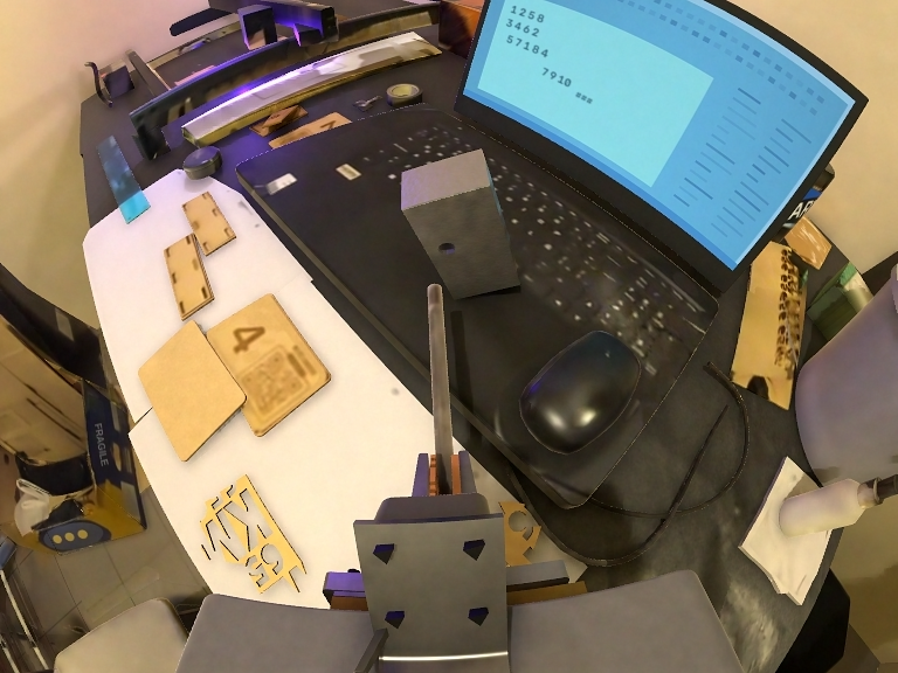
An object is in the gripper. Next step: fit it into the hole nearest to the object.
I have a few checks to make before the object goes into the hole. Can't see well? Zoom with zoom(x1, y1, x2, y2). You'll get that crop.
zoom(340, 210, 500, 370)
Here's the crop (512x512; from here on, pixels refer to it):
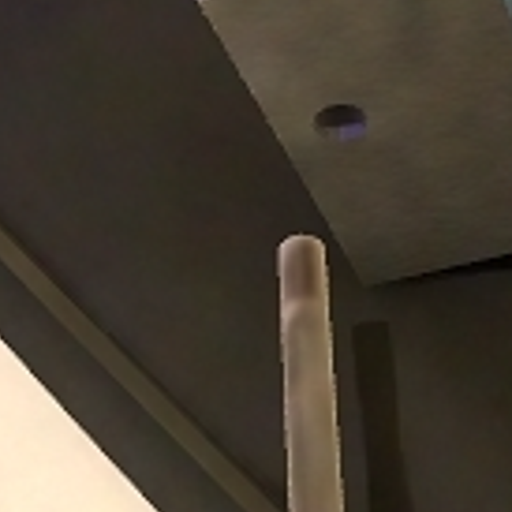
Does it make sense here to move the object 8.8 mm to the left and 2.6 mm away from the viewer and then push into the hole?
No. That move goes the wrong way. Tilt the object's tail end 5 deg away from the viewer, pivoting on its leading end. Shift the object 8.8 mm to the right and 2.6 mm away from the viewer. Then guide it straight in.
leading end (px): (301, 249)
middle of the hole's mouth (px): (340, 122)
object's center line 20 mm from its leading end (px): (306, 341)
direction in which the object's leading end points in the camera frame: [-0.06, -0.83, 0.55]
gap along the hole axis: 31.0 mm
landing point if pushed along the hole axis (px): (293, 117)
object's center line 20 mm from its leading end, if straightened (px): (307, 347)
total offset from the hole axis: 9.2 mm
